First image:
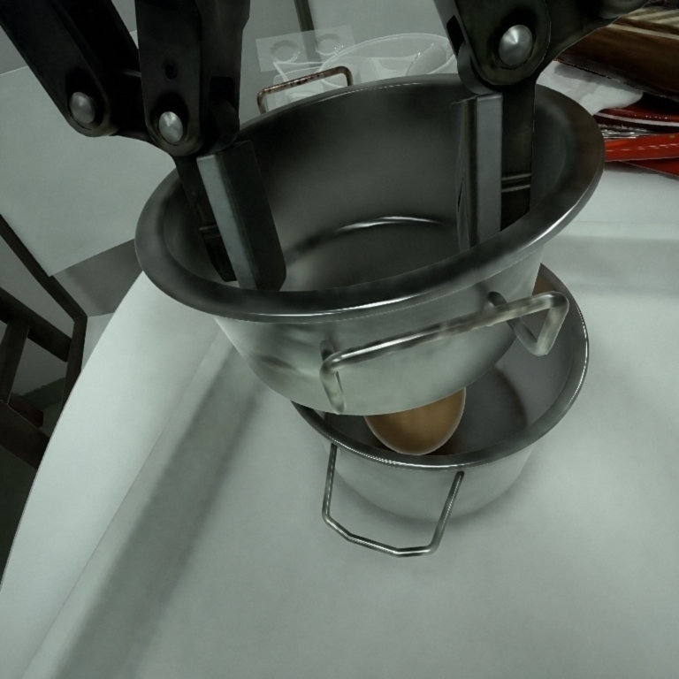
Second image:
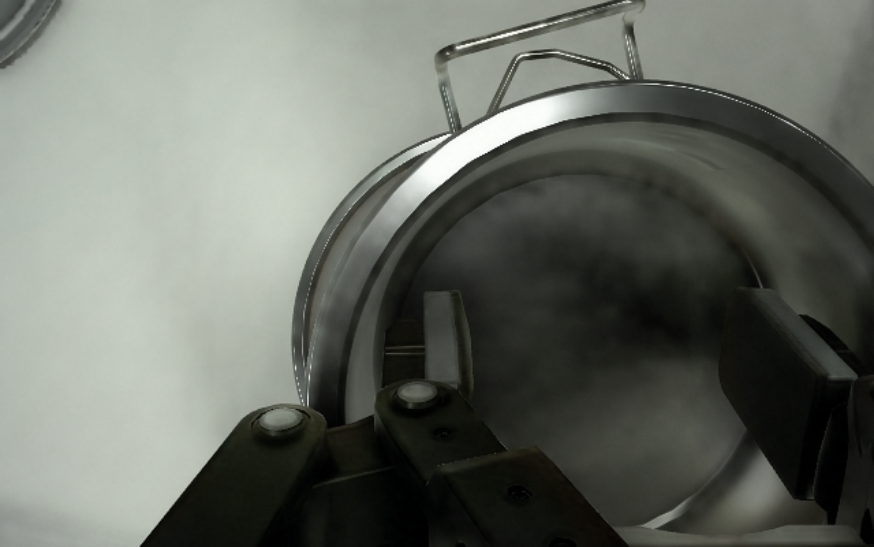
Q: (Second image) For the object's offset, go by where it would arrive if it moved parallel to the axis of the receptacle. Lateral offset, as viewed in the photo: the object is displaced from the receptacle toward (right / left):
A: Right
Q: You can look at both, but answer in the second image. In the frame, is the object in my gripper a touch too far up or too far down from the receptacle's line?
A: down
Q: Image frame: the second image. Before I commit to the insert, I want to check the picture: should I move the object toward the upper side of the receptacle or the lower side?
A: Move it toward the upper side in the picture.
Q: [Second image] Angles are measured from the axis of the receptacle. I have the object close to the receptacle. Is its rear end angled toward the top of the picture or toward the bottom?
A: Bottom
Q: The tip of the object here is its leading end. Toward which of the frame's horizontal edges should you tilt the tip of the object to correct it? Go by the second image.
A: Toward the bottom edge
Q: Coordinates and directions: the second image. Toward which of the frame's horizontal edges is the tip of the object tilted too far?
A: Toward the top edge
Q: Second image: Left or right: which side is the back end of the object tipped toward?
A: Right
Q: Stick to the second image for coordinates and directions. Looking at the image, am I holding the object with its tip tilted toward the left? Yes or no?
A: Yes
